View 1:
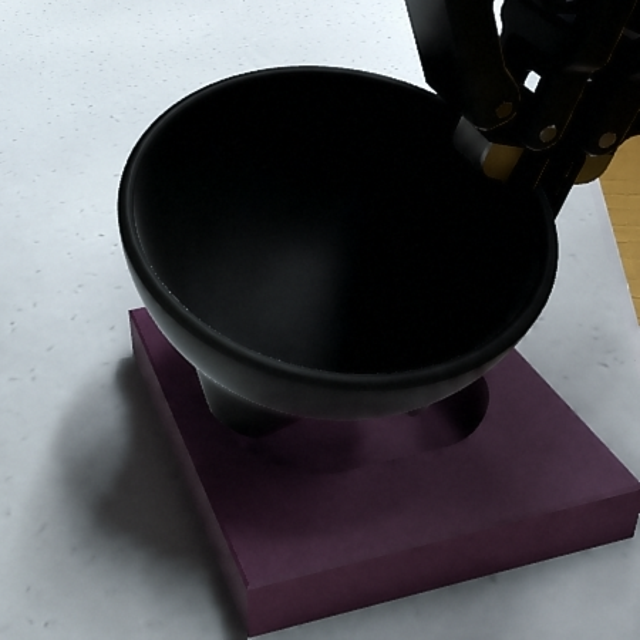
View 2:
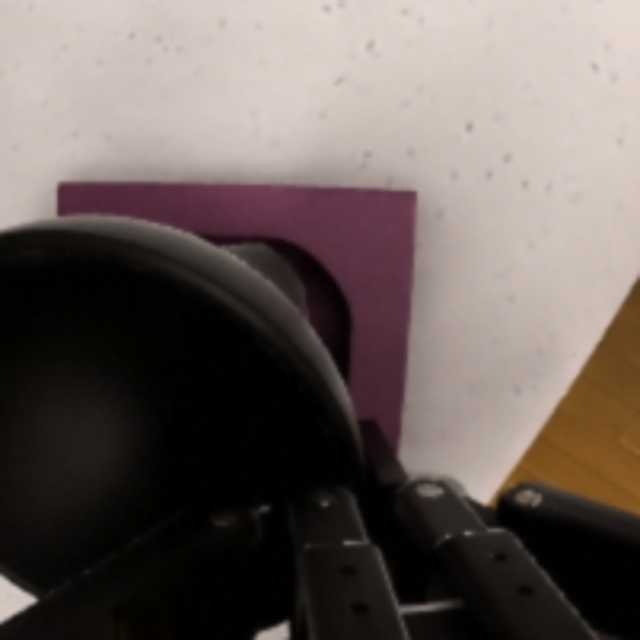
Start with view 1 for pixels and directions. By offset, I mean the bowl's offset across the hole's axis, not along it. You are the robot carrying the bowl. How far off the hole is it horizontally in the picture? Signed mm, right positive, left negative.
-11.2 mm

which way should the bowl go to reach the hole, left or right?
right

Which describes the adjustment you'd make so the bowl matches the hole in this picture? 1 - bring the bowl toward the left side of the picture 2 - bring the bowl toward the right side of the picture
2

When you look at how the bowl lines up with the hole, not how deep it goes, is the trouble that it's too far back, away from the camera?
Yes

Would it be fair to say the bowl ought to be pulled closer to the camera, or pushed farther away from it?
pulled

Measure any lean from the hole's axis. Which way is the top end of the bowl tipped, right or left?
It's tipped right.

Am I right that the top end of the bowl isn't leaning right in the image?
No

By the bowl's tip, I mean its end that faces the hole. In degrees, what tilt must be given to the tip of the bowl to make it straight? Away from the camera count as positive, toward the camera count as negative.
-16°
